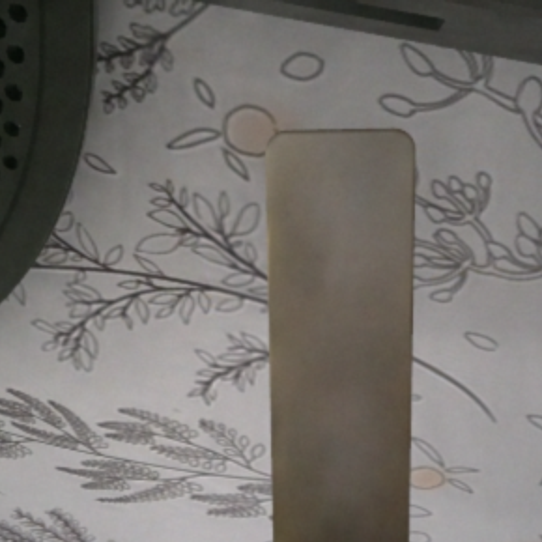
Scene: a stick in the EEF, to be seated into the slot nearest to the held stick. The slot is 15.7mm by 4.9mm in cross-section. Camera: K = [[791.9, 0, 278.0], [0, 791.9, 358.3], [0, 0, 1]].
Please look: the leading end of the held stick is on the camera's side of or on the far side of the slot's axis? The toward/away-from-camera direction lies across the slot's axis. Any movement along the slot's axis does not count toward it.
Far side

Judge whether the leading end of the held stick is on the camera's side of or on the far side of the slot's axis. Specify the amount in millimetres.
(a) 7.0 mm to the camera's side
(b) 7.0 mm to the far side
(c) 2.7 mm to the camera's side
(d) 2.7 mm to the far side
d

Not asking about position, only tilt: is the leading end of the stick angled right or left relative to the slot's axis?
Left

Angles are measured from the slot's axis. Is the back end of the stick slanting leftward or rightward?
It slants rightward.
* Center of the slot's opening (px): [353, 9]
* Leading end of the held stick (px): [339, 130]
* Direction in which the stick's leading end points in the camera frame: [-0.02, -0.98, -0.20]
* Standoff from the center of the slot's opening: 9.9 mm
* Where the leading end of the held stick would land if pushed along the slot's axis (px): [361, 17]
